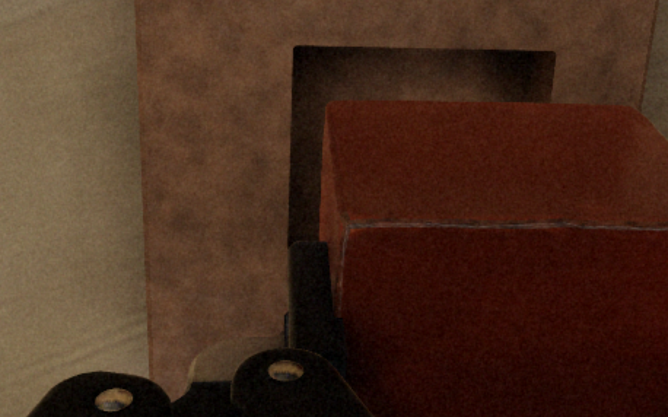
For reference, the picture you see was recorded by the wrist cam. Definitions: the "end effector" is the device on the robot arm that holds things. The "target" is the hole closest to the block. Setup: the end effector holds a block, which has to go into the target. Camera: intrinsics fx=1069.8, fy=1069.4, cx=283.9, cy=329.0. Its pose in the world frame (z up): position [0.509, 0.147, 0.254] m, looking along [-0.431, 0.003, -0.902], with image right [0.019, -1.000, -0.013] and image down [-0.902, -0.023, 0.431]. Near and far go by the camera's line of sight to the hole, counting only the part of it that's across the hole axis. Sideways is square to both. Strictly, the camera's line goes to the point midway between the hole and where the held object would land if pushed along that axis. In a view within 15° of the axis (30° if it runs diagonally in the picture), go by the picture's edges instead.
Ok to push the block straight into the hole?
No. Swing the block's back end 4° to the near side, pivoting on its leading end. Shift the block 4.4 mm left and 1.9 mm to the near side. Then push it straight in.
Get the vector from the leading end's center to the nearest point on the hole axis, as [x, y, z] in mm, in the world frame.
[0.1, 4.8, 0.0]
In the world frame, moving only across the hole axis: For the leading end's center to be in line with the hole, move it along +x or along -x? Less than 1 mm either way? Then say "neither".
neither
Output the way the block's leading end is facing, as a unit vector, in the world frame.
[0.06, 0.02, -1.00]
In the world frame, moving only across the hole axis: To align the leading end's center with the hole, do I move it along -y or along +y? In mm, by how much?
4.8 mm +y
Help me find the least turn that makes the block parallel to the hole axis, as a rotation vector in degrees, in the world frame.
[-1, 4, 0]
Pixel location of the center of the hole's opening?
(414, 174)
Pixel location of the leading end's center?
(463, 240)
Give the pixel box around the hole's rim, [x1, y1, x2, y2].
[286, 45, 557, 291]
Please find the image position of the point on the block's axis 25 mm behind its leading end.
(489, 308)
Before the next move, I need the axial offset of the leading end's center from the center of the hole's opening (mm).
38.0
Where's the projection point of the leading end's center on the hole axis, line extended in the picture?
(436, 239)
